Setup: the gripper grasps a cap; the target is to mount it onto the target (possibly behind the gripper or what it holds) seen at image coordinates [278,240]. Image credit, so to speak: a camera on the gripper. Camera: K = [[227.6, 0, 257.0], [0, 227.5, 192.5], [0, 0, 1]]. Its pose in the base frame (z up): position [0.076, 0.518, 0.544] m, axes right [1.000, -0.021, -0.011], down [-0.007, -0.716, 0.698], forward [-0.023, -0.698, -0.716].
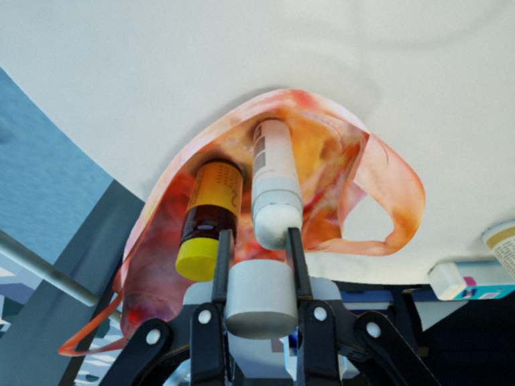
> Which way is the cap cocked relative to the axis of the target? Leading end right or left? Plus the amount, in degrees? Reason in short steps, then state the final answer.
Leading end at [261, 280]
20 mm back along its center line: [261, 326]
If it were straight, that would be at [261, 325]
The difference has a component of 0.2 px right
At about 2.3 px/mm, that's 0.2 / 2.3 = 0.1 mm
Its back end leans asin(0.1 / 20) = 0° that way
Final answer: 0°
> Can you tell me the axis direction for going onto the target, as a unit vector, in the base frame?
[0.00, 0.00, -1.00]
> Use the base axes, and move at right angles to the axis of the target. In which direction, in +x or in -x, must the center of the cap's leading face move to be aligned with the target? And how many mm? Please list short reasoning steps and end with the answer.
Move right ≈ 9.8 mm, along [1.00, 0.03, 0.00]
Move away from the camera ≈ -1.8 mm, along [0.03, -1.00, 0.00]
x: 9.8 × 1.0 + -1.8 × 0.03 = 9.7 mm
Final answer: +x, 9.7 mm
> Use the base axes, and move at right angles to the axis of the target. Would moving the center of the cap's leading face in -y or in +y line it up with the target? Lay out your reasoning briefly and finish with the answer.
Move right ≈ 9.8 mm, along [1.00, 0.03, 0.00]
Move away from the camera ≈ -1.8 mm, along [0.03, -1.00, 0.00]
y: 9.8 × 0.03 + -1.8 × -1.0 = 2.1 mm
Final answer: +y
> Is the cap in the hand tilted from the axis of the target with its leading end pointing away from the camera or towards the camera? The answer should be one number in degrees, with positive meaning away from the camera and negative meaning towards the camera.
-1
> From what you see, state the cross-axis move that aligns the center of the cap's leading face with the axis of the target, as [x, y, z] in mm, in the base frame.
[9.8, 2.2, 0.0]
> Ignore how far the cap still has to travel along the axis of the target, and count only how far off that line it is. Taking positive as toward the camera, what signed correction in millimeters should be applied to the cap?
+1.8 mm
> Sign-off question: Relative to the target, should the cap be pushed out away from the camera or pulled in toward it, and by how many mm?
In toward the camera, 1.8 mm
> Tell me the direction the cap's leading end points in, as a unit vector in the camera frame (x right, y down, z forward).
[0.00, -0.71, 0.70]
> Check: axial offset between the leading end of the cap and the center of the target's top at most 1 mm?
no
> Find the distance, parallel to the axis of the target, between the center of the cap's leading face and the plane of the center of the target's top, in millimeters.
22.1 mm
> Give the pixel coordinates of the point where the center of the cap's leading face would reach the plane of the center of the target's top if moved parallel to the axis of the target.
[261, 243]
